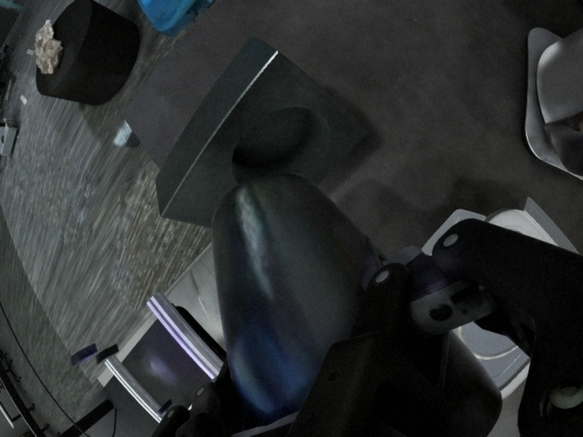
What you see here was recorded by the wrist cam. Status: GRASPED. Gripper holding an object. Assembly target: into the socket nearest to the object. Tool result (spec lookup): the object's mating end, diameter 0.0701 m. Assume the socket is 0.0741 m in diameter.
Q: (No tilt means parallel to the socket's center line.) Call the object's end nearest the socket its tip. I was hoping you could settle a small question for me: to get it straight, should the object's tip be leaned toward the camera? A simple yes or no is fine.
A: Yes
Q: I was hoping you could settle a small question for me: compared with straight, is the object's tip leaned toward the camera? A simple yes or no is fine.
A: No
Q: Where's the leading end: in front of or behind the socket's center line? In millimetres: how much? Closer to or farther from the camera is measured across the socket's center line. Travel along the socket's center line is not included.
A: In front, 16.5 mm
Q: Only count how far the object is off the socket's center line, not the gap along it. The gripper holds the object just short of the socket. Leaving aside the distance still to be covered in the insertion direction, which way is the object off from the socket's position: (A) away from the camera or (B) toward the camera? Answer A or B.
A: B
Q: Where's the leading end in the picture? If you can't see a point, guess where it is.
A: x=266, y=216
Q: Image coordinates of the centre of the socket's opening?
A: x=284, y=155
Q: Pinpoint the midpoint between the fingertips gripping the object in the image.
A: x=313, y=297
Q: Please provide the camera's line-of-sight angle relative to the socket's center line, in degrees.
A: 44°
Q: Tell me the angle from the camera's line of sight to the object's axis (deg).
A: 50°
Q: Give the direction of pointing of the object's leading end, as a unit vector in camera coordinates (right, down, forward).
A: [-0.39, -0.70, 0.61]
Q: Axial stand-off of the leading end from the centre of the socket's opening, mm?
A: 49.0 mm
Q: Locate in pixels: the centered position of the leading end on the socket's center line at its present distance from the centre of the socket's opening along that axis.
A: x=318, y=205
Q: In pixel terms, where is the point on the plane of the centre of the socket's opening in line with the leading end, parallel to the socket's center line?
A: x=239, y=161
